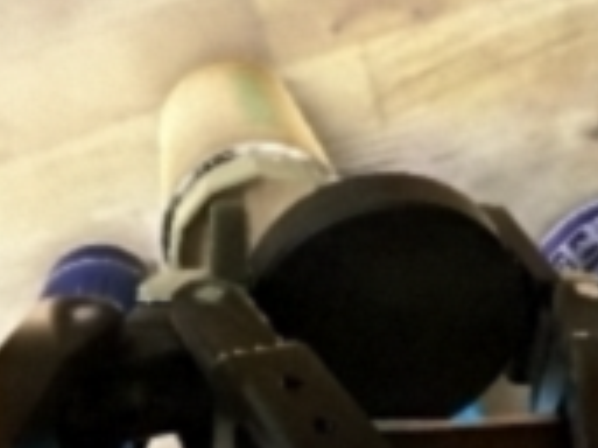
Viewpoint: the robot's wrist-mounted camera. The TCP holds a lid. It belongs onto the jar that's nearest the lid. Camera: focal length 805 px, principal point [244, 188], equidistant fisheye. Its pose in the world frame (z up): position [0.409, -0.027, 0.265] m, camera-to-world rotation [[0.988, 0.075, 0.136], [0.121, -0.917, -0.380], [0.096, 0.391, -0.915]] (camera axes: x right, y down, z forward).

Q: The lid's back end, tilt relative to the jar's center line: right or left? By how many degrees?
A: 4.2° left
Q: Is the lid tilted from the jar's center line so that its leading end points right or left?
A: Right
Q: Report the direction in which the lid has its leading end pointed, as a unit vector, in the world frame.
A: [0.07, 0.02, -1.00]
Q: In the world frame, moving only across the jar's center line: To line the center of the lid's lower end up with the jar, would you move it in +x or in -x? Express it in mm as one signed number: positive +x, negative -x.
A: -14
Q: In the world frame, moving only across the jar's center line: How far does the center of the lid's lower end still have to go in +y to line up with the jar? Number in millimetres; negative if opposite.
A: -14
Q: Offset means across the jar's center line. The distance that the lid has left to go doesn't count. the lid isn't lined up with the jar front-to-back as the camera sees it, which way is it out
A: forward, toward the camera
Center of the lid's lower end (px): [376, 295]
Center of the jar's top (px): [265, 258]
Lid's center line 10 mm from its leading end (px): [385, 325]
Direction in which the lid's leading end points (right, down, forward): [-0.02, -0.40, 0.92]
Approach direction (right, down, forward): [-0.10, -0.39, 0.92]
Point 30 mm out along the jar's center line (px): [283, 329]
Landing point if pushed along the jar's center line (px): [335, 209]
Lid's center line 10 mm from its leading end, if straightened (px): [390, 324]
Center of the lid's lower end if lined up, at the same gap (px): [289, 353]
